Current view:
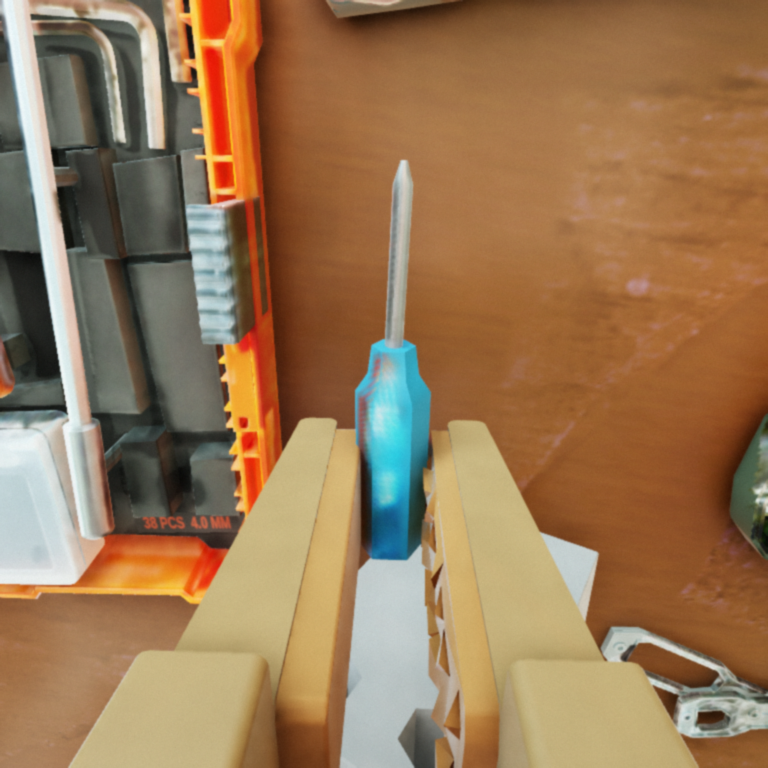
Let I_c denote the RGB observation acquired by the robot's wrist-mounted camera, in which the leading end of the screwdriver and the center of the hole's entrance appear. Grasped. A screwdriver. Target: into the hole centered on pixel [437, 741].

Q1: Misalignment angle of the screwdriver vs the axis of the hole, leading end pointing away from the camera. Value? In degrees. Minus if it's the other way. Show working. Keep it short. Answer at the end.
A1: Leading end at [390, 545]
30 mm back along its center line: [394, 294]
If it were straight, that would be at [393, 293]
The difference has a component of 1.4 px towards the camera
At about 2.48 px/mm, that's 1.4 / 2.48 = 0.6 mm
Its tail end leans asin(0.6 / 30) = 1° that way, so its leading end points away from the camera
Answer: 1
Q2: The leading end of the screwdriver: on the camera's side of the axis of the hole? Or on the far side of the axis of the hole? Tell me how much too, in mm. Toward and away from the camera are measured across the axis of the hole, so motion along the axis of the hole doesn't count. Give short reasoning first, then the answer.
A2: Leading end at [390, 545], hole at [437, 741]
Gap along the axis ≈ 39.8 mm
Pushed straight in, it lands at [386, 767]
Its miss has a component of 30.8 px towards the camera
Scale that way ≈ 6.77 px/mm
Offset = 30.8 / 6.77 = 4.5 mm
Answer: 4.5 mm to the camera's side
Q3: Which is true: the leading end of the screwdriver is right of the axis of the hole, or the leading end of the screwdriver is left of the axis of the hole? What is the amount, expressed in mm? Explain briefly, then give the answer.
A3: Leading end at [390, 545], hole at [437, 741]
Gap along the axis ≈ 39.8 mm
Pushed straight in, it lands at [386, 767]
Its miss has a component of 49.9 px left
Scale that way ≈ 6.75 px/mm
Offset = 49.9 / 6.75 = 7.4 mm
Answer: 7.4 mm left
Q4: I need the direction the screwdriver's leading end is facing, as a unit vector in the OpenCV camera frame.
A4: [-0.01, 0.92, 0.40]
